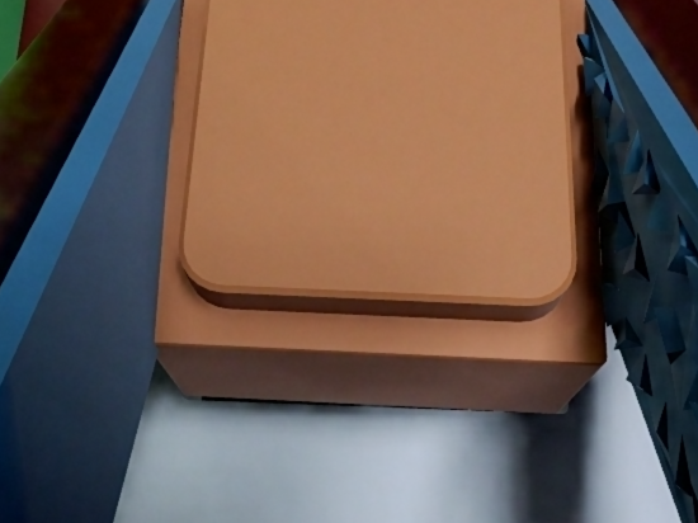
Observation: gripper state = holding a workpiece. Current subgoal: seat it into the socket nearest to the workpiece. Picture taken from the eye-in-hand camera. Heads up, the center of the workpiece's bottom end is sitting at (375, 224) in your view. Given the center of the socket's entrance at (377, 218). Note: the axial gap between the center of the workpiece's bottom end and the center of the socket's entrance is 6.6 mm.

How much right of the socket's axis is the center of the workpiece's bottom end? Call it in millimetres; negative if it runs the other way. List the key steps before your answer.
Leading end at (375, 224), socket at (377, 218)
Gap along the axis ≈ 6.6 mm
Pushed straight in, it lands at (373, 241)
Its miss has a component of 4.3 px left
Scale that way ≈ 10.49 px/mm
Offset = 4.3 / 10.49 = 0.4 mm
So: -0.4

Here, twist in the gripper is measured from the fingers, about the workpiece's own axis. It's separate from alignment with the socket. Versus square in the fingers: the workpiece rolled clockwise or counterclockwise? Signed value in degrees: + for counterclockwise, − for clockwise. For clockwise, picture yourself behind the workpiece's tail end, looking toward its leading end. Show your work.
Across its leading end, its midline runs from (199, 216) to (553, 231)
Square in the fingers, that would run from (198, 223) to (553, 224)
So it's rolled about 2° clockwise
So: -2

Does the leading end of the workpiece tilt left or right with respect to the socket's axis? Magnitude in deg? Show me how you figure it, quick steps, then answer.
Leading end at (375, 224)
20 mm back along its center line: (379, 134)
If it were straight, that would be at (381, 154)
The difference has a component of 2.3 px left
At about 13.73 px/mm, that's 2.3 / 13.73 = 0.2 mm
Its tail end leans asin(0.2 / 20) = 1° that way, so its leading end points right
So: right, 1°

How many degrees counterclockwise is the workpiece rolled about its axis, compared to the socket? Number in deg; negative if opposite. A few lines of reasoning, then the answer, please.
Across its leading end, its midline runs from (199, 216) to (553, 231)
Matched to the socket, that would run from (199, 219) to (553, 229)
So it's rolled about 1° clockwise
So: -1

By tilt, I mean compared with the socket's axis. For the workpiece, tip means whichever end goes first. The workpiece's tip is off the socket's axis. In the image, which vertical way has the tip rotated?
Down

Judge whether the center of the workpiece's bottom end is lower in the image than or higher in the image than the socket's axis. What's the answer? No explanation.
lower

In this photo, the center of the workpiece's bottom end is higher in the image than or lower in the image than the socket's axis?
lower

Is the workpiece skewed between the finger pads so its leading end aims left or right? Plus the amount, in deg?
0°

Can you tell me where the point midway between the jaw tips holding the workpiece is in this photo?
(374, 90)

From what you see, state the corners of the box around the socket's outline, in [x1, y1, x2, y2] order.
[181, 47, 568, 414]

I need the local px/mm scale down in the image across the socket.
10.2

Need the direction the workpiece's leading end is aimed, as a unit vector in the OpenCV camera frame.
[0.03, 0.43, 0.90]
